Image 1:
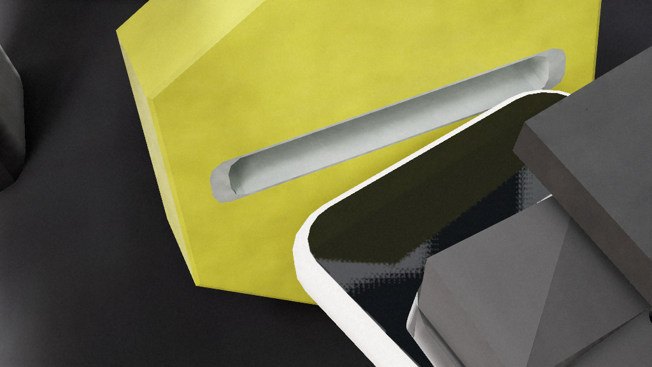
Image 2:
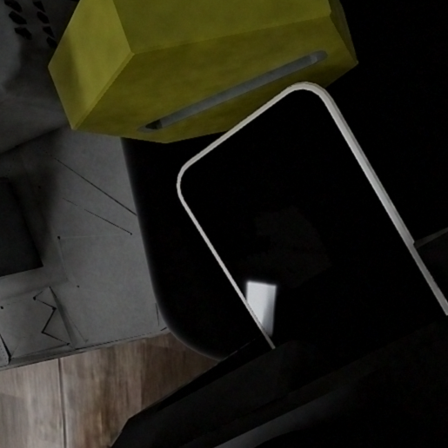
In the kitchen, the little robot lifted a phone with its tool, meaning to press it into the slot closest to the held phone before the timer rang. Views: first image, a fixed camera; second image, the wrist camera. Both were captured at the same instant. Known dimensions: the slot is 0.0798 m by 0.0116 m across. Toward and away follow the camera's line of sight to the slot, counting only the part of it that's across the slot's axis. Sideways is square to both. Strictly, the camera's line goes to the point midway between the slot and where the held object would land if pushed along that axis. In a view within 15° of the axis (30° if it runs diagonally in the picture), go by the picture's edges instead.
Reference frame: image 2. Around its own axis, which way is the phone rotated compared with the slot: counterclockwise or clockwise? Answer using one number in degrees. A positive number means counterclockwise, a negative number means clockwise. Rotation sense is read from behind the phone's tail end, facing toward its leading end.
-1
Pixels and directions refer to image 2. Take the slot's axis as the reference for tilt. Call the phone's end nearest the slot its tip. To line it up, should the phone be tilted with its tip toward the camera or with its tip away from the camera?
Tilt it 5° with its tip toward the camera.
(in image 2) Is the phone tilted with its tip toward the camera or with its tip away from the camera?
It's tilted 5° with its tip away from the camera.
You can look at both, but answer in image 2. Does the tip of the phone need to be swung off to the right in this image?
Yes.
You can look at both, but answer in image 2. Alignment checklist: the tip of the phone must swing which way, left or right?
right
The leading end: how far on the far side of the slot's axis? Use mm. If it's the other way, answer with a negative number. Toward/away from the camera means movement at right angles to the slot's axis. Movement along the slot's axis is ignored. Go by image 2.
0.3
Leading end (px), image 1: (417, 161)
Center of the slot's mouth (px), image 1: (393, 124)
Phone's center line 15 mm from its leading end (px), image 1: (460, 199)
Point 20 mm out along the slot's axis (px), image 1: (431, 180)
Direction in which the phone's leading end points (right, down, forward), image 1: [-0.58, -0.56, 0.59]
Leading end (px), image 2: (237, 126)
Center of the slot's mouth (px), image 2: (227, 95)
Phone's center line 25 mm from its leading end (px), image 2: (268, 178)
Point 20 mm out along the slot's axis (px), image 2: (242, 142)
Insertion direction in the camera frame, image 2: [-0.30, -0.94, -0.15]
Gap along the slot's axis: 13.0 mm
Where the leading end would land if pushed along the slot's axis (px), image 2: (227, 95)
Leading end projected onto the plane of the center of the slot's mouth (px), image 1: (393, 125)
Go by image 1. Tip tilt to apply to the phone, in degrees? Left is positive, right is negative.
-13°
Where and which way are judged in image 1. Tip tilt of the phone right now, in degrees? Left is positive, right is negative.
+13°
